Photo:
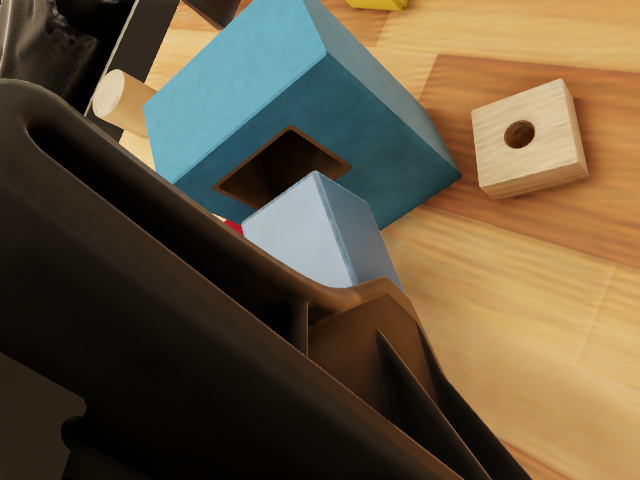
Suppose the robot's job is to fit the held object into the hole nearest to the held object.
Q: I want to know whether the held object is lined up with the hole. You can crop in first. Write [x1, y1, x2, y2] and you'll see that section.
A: [150, 70, 440, 360]
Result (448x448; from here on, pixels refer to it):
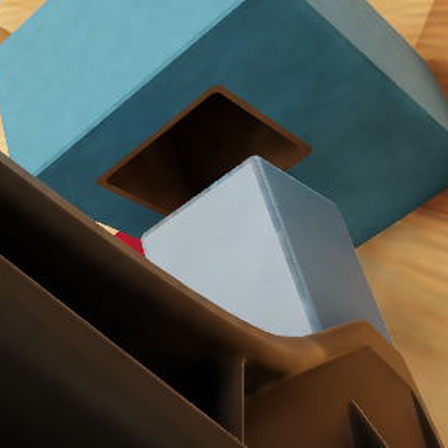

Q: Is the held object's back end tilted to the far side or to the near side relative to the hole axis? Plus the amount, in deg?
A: 1° to the far side

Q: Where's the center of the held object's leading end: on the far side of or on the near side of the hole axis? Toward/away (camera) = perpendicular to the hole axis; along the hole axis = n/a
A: Far side

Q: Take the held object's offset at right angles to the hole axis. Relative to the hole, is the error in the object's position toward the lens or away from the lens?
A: Away from the lens

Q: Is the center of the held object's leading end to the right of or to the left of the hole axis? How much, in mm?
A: 2.4 mm right

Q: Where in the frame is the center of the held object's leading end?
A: (240, 217)

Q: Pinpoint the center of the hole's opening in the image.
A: (208, 165)

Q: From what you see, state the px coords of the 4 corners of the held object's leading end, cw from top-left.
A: (136, 233), (253, 149), (337, 202), (229, 273)

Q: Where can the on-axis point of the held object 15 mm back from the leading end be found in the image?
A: (263, 284)

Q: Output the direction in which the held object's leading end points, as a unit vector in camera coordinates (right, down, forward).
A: [-0.28, -0.82, 0.49]

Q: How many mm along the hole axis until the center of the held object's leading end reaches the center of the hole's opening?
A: 12.5 mm

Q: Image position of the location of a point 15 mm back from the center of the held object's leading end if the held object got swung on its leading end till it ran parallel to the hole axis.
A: (264, 283)

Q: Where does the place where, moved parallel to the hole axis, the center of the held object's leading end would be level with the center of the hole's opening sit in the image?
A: (222, 167)
